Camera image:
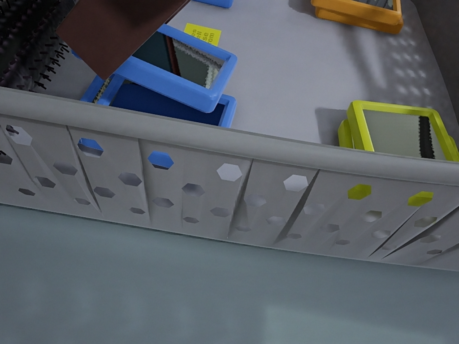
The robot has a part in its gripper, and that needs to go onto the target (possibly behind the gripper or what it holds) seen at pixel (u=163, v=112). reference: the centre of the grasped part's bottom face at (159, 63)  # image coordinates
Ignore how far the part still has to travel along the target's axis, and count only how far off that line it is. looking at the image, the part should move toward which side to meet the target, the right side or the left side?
the right side

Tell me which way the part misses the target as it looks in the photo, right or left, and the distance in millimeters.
Left, 1.7 millimeters

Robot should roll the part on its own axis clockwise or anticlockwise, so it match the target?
anticlockwise

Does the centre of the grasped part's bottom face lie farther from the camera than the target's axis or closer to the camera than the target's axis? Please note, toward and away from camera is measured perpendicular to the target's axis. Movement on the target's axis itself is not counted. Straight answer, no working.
Farther

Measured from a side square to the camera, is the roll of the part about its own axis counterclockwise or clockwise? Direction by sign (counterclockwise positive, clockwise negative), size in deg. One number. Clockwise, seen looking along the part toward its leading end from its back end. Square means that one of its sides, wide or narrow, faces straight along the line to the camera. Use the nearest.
-13

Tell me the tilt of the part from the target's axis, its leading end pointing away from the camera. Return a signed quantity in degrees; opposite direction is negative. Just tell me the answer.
-9

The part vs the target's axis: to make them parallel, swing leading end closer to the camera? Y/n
No

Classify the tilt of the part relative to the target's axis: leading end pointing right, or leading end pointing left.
Left
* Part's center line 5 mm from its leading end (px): (163, 51)
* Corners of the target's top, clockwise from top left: (119, 65), (239, 98), (214, 168), (74, 129)
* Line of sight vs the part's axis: 63 degrees
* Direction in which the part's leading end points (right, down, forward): [-0.34, 0.73, 0.60]
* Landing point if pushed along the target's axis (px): (159, 94)
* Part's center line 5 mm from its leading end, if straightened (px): (160, 52)
